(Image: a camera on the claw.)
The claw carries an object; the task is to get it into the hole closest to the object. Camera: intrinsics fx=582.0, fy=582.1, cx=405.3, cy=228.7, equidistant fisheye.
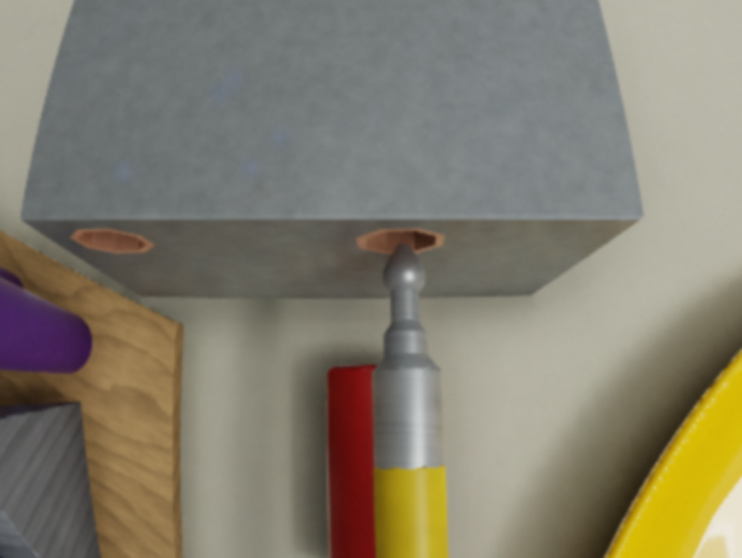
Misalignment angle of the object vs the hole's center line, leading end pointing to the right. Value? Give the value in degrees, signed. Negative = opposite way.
0

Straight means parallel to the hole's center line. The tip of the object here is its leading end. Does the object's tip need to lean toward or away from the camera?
It needs to lean toward the camera.

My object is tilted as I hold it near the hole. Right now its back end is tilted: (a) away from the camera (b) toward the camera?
b

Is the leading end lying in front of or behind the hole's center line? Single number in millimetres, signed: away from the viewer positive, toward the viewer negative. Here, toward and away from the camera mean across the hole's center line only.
0

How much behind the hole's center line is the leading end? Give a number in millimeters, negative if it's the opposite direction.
0
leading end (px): [403, 245]
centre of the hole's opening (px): [400, 241]
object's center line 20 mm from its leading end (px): [407, 389]
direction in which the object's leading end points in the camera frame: [-0.03, -0.93, 0.36]
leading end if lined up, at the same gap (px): [400, 246]
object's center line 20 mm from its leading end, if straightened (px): [407, 390]
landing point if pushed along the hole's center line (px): [403, 240]
